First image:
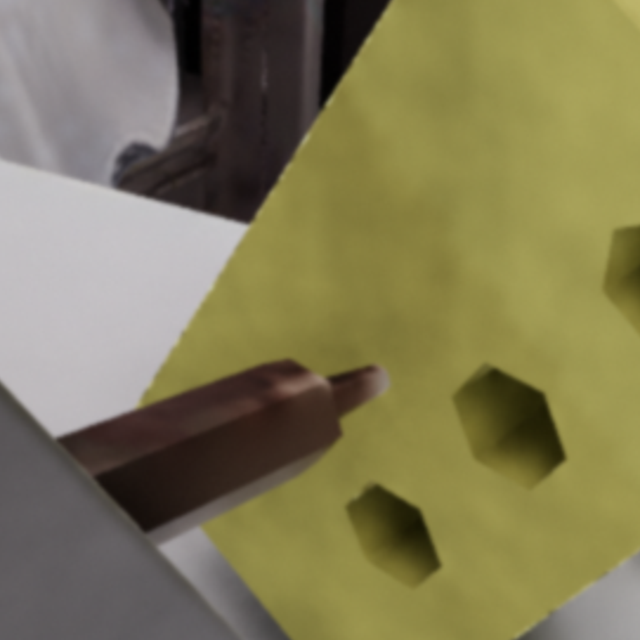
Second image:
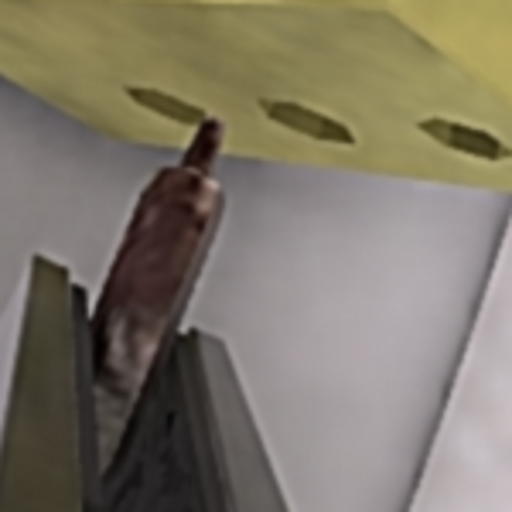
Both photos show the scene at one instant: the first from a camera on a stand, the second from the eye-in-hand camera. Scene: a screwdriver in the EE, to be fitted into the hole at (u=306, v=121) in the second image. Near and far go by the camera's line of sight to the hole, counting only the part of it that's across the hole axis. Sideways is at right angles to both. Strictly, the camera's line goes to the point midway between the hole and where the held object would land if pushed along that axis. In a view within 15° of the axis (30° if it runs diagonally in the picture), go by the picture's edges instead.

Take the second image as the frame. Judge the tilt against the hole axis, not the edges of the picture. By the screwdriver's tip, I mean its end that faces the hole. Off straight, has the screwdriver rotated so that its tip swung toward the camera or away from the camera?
Away from the camera
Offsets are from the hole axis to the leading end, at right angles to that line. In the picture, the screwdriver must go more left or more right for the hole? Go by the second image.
More right
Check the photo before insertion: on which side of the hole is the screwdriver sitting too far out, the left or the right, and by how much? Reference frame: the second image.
The left, 8.5 mm
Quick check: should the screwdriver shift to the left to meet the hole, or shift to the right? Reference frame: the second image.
It should shift to the right.
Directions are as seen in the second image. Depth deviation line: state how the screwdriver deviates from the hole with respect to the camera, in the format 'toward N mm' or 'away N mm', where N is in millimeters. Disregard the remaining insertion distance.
toward 4.6 mm
